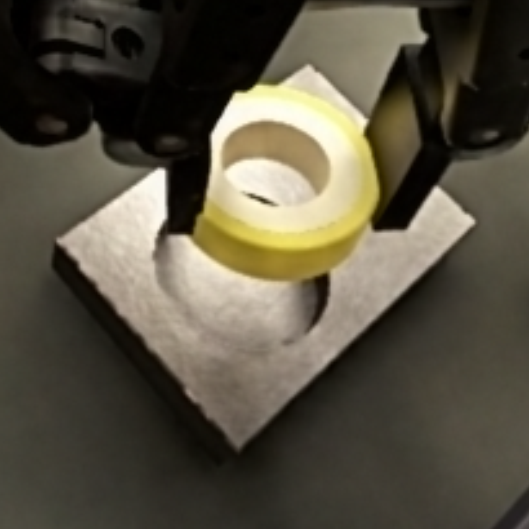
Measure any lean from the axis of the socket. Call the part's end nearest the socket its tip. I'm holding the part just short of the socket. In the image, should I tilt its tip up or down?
Up
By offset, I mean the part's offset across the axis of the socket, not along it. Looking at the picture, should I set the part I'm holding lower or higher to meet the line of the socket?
lower
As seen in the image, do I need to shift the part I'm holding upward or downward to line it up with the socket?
downward
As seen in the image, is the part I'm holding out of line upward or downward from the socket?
upward
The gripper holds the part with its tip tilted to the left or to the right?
The tip is tilted to the right.
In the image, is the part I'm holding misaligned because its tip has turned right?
Yes
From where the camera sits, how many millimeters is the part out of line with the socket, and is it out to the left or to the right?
2.2 mm, to the left
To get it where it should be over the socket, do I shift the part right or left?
right
